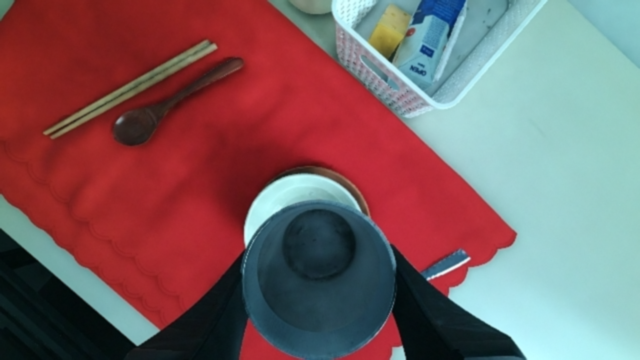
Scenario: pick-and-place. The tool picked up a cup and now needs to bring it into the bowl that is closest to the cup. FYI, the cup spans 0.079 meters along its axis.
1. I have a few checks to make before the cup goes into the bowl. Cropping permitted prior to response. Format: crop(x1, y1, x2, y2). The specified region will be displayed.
crop(160, 60, 450, 350)
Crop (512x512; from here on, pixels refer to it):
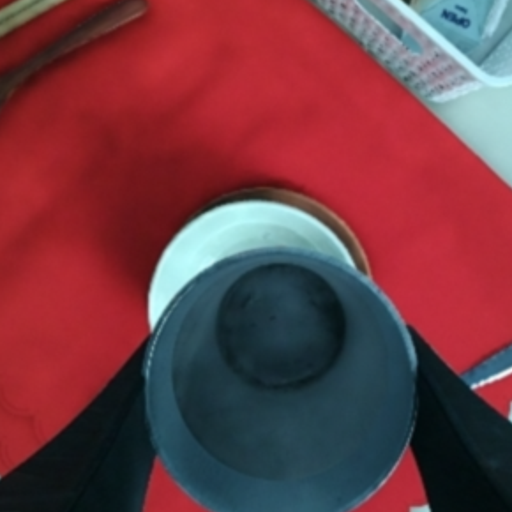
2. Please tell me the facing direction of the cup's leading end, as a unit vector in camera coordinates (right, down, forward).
[0.00, 0.05, 1.00]
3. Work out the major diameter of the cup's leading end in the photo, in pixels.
126 px
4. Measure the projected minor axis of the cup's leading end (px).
123 px
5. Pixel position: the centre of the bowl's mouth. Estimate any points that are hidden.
(255, 308)
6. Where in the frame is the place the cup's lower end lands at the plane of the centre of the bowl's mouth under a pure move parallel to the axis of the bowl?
(280, 297)
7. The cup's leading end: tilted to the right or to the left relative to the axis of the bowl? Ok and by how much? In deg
0 deg
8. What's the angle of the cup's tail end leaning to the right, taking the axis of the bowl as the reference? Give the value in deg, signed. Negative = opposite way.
0
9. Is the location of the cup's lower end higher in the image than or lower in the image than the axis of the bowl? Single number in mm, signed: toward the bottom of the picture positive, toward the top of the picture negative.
-6.7
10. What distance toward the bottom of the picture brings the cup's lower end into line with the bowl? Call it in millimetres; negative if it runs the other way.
+6.7
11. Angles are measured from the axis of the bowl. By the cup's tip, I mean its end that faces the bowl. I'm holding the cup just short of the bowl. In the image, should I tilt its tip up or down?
Up
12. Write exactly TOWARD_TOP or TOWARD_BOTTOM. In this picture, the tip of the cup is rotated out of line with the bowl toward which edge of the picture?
TOWARD_BOTTOM
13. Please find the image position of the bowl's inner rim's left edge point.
(153, 308)
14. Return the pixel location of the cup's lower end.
(280, 324)
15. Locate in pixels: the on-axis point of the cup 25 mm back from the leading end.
(280, 338)
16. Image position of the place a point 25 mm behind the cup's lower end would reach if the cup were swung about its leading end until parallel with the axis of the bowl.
(280, 343)
